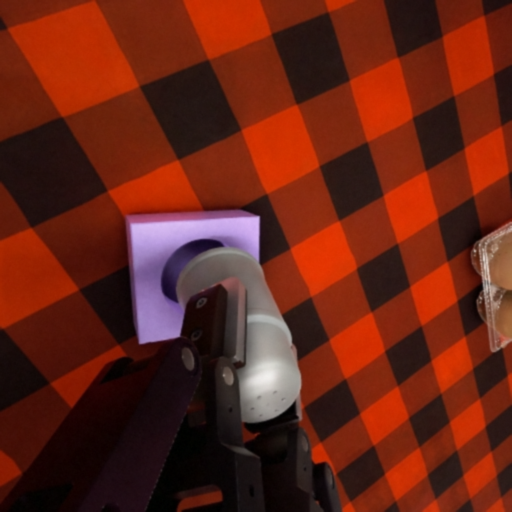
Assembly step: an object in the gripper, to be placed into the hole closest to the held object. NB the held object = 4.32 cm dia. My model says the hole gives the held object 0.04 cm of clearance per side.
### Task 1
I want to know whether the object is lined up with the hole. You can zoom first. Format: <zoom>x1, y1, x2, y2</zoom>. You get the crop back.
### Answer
<zoom>70, 130, 360, 420</zoom>
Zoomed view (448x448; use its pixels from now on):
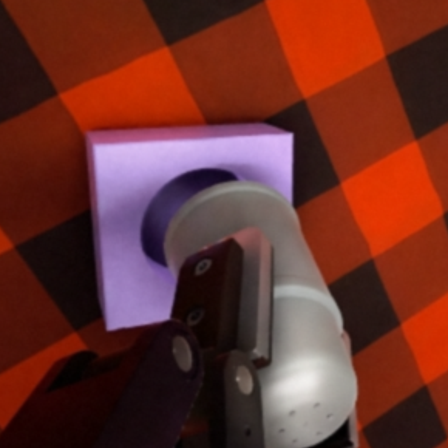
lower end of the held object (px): [232, 238]
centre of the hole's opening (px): [206, 230]
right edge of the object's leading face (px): [297, 233]
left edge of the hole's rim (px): [140, 239]
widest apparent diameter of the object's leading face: 137 px
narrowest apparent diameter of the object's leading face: 109 px
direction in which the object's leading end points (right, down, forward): [-0.29, -0.49, 0.82]
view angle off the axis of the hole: 23 degrees
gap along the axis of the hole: 16.5 mm
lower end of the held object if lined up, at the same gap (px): [220, 246]
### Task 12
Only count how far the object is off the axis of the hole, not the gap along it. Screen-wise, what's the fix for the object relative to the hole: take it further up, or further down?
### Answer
Take it further down on the screen.
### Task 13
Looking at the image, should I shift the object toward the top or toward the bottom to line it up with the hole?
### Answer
Shift it toward the bottom of the image.
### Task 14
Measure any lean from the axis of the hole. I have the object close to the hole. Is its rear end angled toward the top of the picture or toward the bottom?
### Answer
Bottom
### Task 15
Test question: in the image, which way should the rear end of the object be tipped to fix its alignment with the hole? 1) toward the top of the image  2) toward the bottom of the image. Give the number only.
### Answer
1
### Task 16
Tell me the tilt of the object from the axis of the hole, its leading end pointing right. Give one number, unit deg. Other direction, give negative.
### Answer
+5
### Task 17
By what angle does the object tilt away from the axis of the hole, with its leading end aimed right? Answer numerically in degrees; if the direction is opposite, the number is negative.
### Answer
+5
